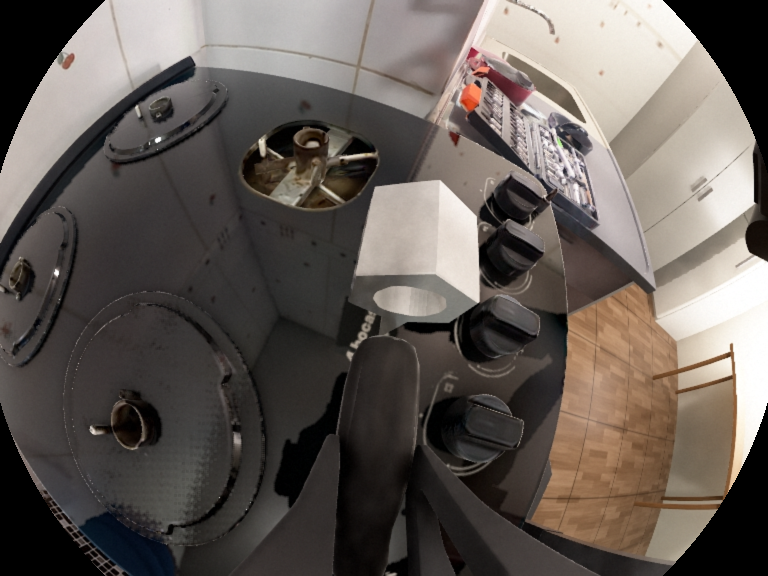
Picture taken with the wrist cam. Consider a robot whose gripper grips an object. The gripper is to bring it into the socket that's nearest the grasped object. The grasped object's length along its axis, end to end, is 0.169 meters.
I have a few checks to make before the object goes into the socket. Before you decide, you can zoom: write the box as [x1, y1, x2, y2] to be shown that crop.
[170, 106, 640, 576]
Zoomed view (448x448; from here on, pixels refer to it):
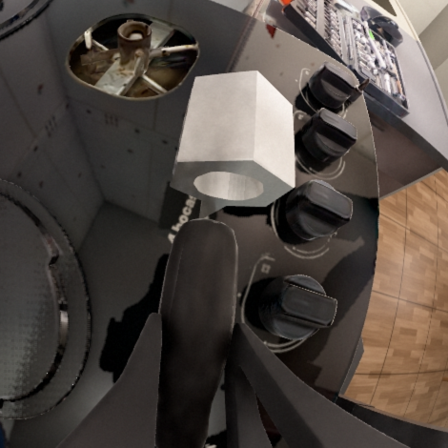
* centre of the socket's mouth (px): (228, 187)
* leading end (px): (207, 224)
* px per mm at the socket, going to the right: 2.5
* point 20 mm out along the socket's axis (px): (222, 235)
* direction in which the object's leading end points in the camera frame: [0.12, -0.85, 0.51]
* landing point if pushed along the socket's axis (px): (213, 185)
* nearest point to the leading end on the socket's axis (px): (224, 226)
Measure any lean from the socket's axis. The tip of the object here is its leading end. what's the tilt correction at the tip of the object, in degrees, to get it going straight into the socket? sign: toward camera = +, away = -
+6°
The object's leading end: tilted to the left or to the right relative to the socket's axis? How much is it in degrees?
left, 1°
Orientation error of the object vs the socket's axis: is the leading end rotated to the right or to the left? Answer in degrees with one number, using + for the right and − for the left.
-1
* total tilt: 6°
